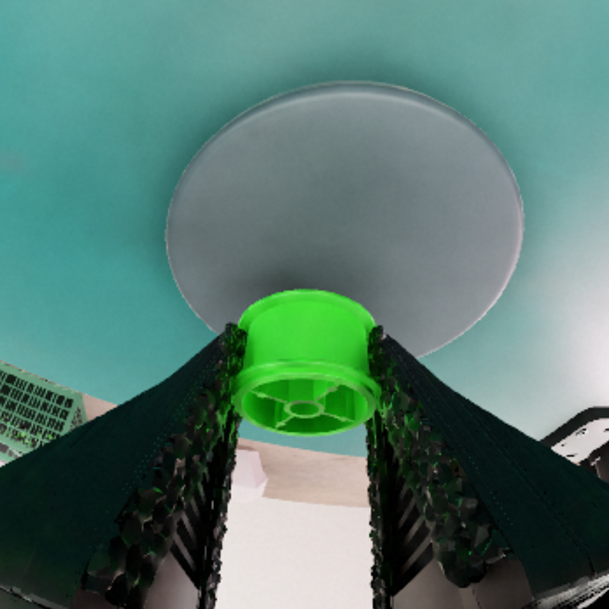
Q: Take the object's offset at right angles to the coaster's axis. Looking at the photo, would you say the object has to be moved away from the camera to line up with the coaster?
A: No
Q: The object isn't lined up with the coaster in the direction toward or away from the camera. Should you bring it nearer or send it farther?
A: Nearer
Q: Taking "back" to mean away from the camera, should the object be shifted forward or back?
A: forward
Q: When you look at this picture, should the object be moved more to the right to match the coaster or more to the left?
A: right
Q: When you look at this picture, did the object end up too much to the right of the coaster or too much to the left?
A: left
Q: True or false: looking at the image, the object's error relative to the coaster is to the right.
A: False
